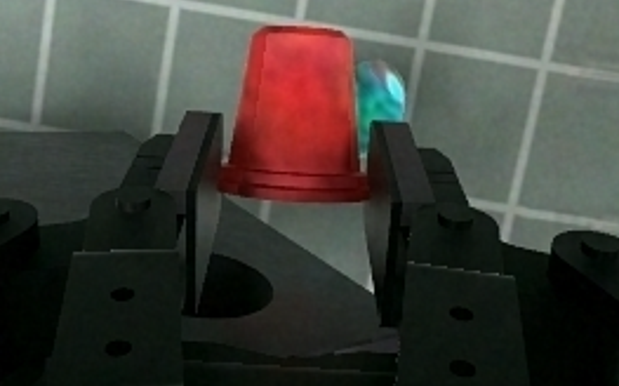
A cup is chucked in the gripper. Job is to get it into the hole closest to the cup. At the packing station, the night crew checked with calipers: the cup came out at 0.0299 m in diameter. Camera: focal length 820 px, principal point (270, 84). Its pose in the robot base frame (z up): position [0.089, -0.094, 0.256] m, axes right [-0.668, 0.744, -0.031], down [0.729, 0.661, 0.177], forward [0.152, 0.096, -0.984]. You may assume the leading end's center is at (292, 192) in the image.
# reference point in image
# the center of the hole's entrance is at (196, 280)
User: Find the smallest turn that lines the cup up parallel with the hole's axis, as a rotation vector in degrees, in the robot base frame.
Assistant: [-6, 10, -6]
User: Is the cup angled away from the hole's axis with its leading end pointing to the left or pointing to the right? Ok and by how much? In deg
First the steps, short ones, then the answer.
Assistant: Leading end at (292, 192)
30 mm back along its center line: (301, 37)
If it were straight, that would be at (319, 40)
The difference has a component of 17.2 px to the left
At about 5.25 px/mm, that's 17.2 / 5.25 = 3.3 mm
Its tail end leans asin(3.3 / 30) = 6° that way, so its leading end points to the right
=> 6 degrees right
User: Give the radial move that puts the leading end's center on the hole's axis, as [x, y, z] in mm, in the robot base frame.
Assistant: [8.3, -13.1, -0.2]
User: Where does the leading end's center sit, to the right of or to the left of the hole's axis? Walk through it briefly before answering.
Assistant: Leading end at (292, 192), hole at (196, 280)
Gap along the axis ≈ 21.3 mm
Pushed straight in, it lands at (274, 294)
Its miss has a component of 78.5 px to the right
Scale that way ≈ 5.05 px/mm
Offset = 78.5 / 5.05 = 15.5 mm
=> Right
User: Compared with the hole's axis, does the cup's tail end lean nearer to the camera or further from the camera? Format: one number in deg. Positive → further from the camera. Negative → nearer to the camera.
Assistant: +11
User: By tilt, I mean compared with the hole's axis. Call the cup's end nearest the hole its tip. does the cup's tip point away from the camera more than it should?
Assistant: no
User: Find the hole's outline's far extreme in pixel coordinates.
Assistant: (205, 251)
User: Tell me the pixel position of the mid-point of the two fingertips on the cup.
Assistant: (293, 176)
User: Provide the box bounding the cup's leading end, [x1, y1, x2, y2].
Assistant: [214, 183, 370, 203]
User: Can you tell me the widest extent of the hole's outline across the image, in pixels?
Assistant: 157
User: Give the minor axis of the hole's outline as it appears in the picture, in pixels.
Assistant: 67
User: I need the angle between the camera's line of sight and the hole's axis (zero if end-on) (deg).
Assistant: 66
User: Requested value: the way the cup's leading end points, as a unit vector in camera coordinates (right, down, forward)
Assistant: [-0.06, 1.00, -0.02]
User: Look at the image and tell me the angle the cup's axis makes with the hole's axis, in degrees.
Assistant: 13
